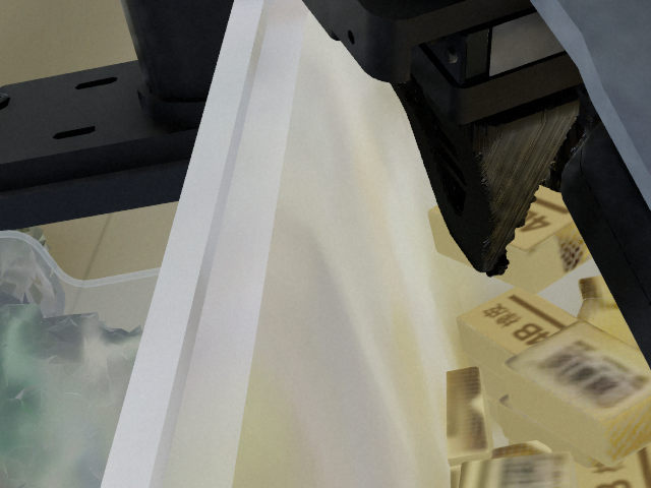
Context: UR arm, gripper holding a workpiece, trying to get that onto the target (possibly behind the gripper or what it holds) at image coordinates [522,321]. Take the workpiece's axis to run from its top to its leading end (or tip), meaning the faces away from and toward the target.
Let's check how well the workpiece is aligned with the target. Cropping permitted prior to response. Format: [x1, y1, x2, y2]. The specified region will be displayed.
[351, 160, 651, 460]
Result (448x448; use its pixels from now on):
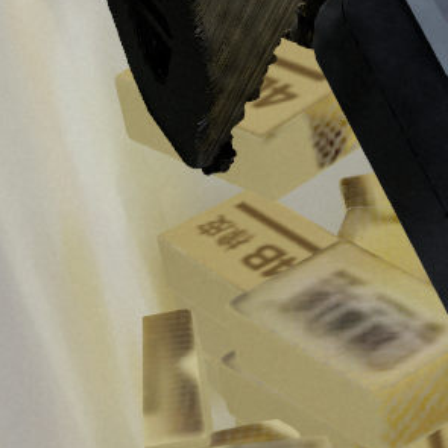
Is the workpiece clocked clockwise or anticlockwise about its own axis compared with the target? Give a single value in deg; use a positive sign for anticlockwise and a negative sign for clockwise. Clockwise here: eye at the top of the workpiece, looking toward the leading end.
+7
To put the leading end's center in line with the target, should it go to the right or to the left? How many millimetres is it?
2.3 mm left
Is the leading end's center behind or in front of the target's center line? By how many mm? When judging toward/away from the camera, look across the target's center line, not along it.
2.9 mm behind
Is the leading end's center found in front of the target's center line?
No
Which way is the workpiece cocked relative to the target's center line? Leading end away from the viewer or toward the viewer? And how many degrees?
1° away
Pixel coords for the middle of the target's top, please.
[256, 241]
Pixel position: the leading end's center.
[252, 138]
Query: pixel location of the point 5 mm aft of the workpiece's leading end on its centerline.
[246, 108]
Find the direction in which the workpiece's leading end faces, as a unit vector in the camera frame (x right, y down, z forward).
[0.23, 0.85, 0.48]
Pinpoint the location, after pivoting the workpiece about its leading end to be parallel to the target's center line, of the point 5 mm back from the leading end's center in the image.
[246, 108]
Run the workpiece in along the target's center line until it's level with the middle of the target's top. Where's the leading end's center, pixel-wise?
[270, 228]
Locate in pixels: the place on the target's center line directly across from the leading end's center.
[238, 150]
